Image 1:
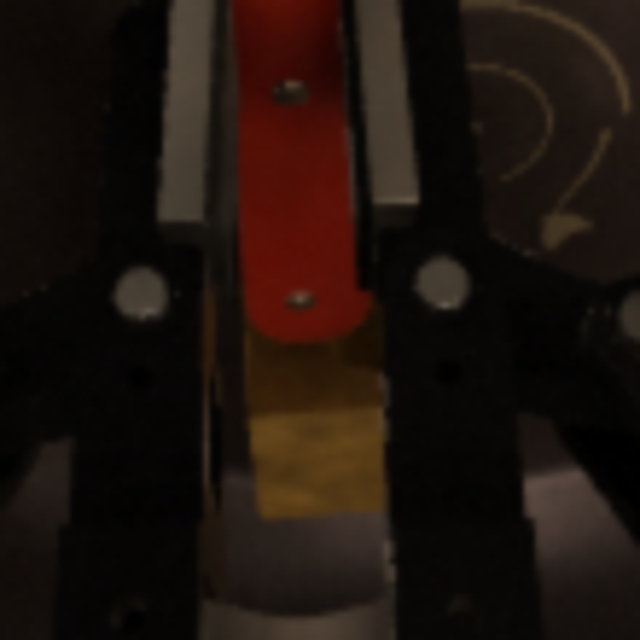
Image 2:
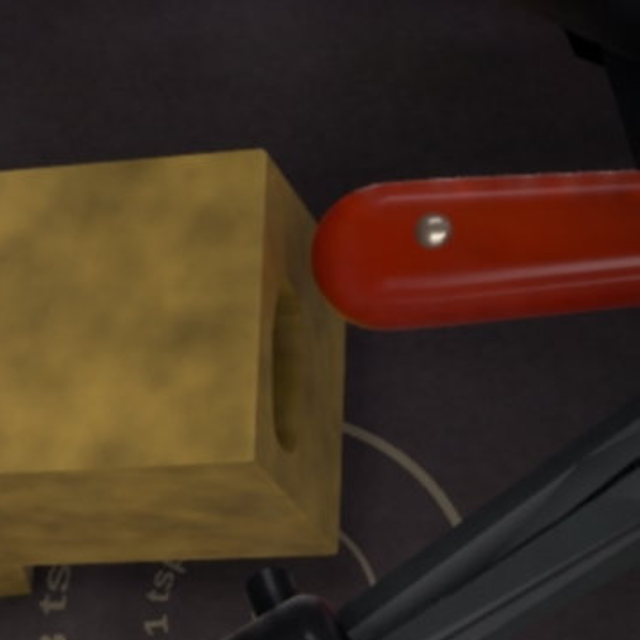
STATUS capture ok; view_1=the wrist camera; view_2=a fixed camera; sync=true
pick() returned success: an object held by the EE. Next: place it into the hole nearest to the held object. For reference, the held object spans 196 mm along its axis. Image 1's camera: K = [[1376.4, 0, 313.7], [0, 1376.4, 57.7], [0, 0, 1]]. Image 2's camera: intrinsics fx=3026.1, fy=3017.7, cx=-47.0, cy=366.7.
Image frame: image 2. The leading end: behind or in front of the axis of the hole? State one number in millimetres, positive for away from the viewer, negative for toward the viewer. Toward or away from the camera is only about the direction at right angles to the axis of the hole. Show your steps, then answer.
Image 2: leading end at [312, 262], hole at [286, 365]
Image 1: leading end at [309, 327], hole at [399, 331]
Let g be the gap along the axis, d the offset away from image 2's camera, and s the offset downward in image 2
s ≈ -13.2 mm
In image 2 it looks 4.1 mm out along the axis: 0.96 g + 0.27 d = 4.1
In image 1 it looks -0.7 mm out along the axis: 0.44 g + 0.76 d + 0.47 s = -0.7
Solving: g = 2.7 mm, d = 5.7 mm
=> 5.7
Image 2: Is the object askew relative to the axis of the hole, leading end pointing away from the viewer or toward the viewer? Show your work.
Leading end at [312, 262]
30 mm back along its center line: [544, 244]
If it were straight, that would be at [542, 245]
The difference has a component of 1.6 px away from the viewer
At about 1.48 px/mm, that's 1.6 / 1.48 = 1.1 mm
Its back end leans asin(1.1 / 30) = 2° that way, so its leading end points toward the viewer
=> toward
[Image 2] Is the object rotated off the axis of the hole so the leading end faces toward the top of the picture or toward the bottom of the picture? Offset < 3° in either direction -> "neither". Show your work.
Leading end at [312, 262]
30 mm back along its center line: [544, 244]
If it were straight, that would be at [542, 245]
The difference has a component of 1.3 px toward the top of the picture
At about 7.88 px/mm, that's 1.3 / 7.88 = 0.2 mm
Its back end leans asin(0.2 / 30) = 0° that way
=> neither
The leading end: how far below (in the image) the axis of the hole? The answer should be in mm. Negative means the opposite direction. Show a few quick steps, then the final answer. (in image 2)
Leading end at [312, 262], hole at [286, 365]
Gap along the axis ≈ 2.7 mm
Pushed straight in, it lands at [291, 263]
Its miss has a component of 101.3 px toward the top of the picture
Scale that way ≈ 7.69 px/mm
Offset = 101.3 / 7.69 = 13.2 mm
=> -13.2
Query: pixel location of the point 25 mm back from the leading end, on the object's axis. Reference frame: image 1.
[303, 244]
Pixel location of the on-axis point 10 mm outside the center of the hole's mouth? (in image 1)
[401, 302]
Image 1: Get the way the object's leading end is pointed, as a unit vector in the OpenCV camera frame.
[0.03, 0.63, 0.77]
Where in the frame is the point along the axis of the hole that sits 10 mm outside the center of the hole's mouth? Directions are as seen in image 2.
[362, 360]
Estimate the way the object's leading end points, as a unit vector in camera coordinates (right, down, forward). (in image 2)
[-0.94, 0.06, 0.34]
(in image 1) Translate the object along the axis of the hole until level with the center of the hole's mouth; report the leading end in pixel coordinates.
[310, 334]
